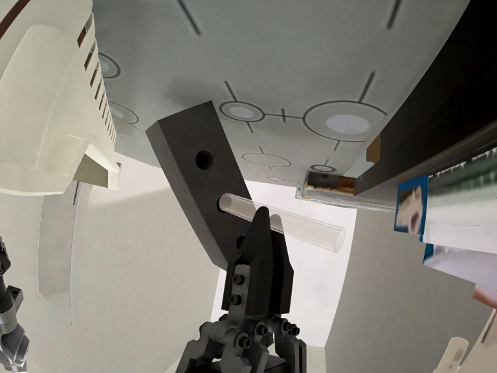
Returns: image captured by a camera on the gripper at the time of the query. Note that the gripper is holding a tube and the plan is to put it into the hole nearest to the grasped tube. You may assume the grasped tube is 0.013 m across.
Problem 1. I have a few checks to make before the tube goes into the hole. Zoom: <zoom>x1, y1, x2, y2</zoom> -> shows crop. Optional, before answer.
<zoom>190, 160, 290, 260</zoom>
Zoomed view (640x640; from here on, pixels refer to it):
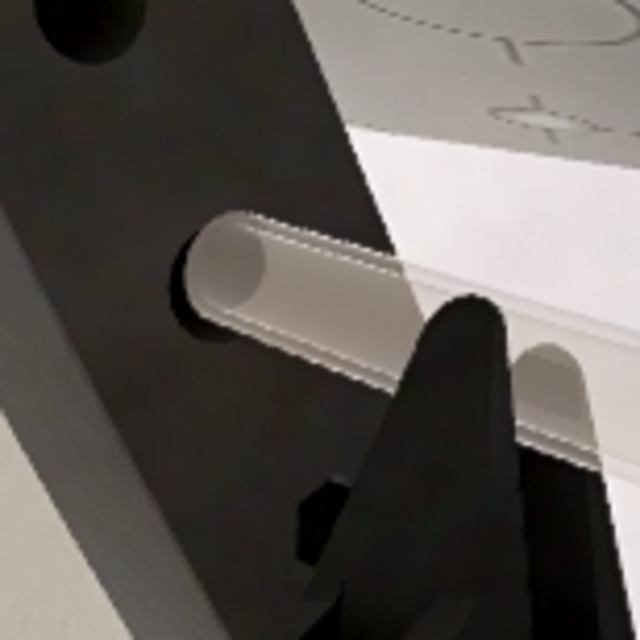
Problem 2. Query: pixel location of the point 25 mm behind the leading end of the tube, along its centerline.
[382, 320]
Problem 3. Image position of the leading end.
[231, 267]
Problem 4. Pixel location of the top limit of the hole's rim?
[229, 224]
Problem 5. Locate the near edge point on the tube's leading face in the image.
[186, 260]
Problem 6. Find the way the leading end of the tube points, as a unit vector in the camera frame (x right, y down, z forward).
[-0.68, -0.16, 0.72]
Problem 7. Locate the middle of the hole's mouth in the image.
[220, 284]
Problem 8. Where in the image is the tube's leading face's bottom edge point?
[218, 322]
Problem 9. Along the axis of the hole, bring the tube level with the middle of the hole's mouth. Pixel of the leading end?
[221, 266]
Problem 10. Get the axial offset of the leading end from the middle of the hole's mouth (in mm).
2
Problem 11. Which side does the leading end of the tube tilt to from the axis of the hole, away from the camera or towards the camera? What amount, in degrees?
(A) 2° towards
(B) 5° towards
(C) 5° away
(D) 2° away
B
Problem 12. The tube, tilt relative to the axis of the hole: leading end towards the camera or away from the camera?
towards
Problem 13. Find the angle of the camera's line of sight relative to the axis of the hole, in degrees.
34
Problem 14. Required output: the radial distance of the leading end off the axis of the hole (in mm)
2
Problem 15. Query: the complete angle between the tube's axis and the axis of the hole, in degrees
9
